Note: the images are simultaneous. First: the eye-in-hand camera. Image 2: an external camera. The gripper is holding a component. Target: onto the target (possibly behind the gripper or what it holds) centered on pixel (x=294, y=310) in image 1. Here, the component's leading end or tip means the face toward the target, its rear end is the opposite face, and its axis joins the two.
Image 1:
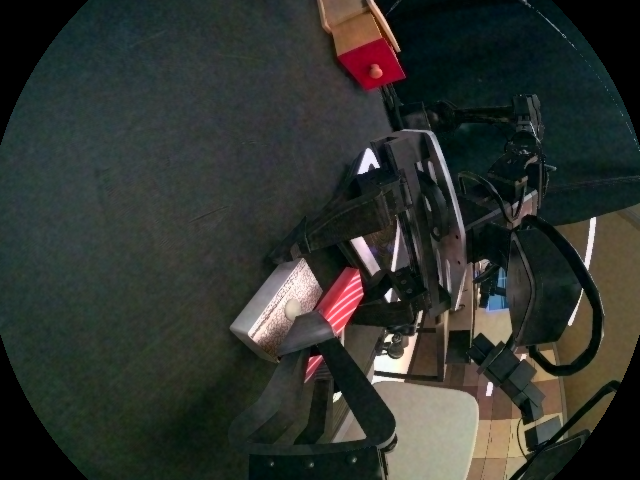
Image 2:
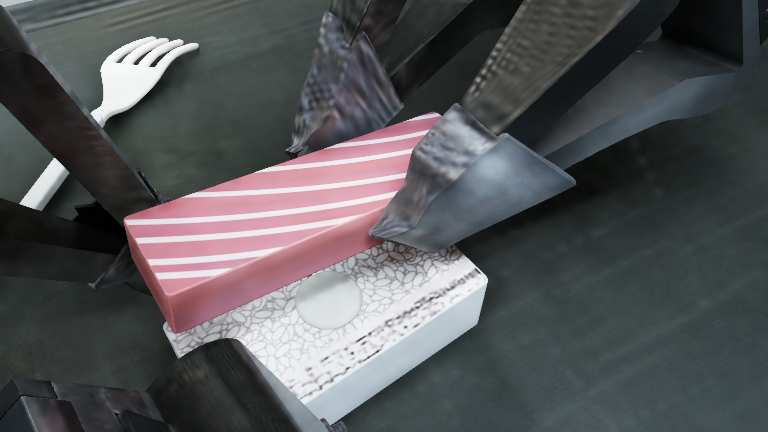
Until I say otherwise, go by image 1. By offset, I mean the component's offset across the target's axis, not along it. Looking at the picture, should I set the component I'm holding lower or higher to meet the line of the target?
higher
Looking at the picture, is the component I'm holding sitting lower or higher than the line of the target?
lower
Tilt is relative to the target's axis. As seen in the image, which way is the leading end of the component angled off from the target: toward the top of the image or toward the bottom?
top
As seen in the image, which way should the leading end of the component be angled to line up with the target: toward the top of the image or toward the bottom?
bottom
